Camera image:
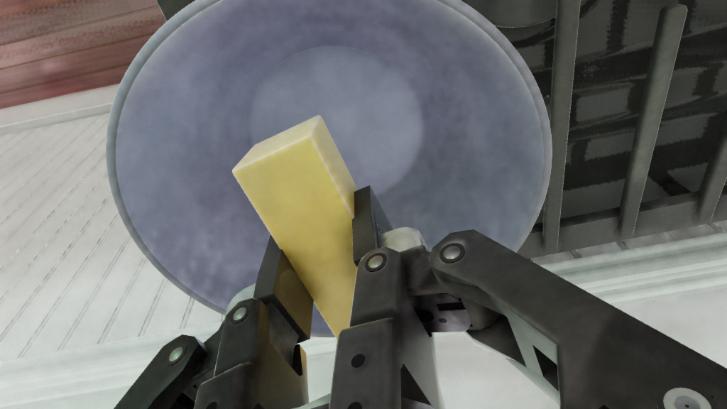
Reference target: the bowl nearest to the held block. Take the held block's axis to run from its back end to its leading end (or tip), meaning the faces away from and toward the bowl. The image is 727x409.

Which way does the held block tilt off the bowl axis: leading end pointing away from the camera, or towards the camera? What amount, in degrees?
Away, 13°

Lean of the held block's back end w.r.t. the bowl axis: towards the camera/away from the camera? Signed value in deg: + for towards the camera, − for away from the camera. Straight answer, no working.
13

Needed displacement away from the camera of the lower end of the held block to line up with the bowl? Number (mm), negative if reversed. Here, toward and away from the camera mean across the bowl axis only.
-0.4
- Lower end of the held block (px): (338, 224)
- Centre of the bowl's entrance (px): (338, 208)
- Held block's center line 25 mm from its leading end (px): (333, 259)
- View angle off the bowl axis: 38°
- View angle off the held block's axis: 27°
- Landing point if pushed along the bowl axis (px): (337, 208)
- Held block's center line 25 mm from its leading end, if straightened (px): (338, 273)
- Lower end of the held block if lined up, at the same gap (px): (338, 224)
